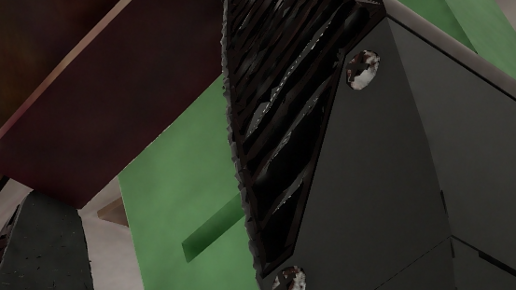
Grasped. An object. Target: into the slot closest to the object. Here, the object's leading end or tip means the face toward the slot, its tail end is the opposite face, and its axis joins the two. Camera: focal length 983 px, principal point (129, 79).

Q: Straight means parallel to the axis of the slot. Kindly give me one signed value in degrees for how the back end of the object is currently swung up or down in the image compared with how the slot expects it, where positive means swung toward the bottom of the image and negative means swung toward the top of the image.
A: -7°

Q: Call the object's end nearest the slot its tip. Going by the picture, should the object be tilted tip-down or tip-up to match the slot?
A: tip-up

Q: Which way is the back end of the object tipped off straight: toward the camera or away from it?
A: The back end is tipped away from the camera.

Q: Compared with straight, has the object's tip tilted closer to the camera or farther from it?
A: Closer to the camera.

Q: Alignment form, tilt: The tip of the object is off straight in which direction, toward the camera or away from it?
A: The tip is off straight by 7° toward the camera.

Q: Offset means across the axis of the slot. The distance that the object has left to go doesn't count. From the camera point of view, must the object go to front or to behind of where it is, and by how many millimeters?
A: To front, 1.8 mm

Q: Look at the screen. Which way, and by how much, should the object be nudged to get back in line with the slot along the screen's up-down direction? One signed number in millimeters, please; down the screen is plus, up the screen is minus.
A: +1.5 mm

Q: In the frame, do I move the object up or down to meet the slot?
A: down
